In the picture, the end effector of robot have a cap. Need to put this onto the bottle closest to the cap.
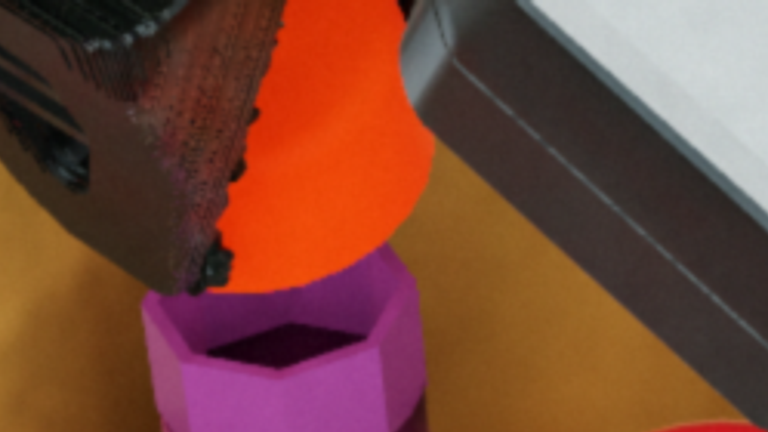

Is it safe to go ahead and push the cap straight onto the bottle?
Not yet. Swing the cap's upper end 6 degrees right and 12 degrees farther from the camera, pivoting on its leading end. Move the cap 2.6 mm closer to the camera. Then slide it straight on.
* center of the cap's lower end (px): (266,160)
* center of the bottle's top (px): (279,292)
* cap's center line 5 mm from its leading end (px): (256,123)
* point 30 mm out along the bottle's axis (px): (244,18)
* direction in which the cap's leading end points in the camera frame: [0.15, 0.58, 0.80]
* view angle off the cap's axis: 42 degrees
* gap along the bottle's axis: 12.9 mm
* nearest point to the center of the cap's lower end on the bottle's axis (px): (264,178)
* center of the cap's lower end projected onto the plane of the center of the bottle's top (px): (280,274)
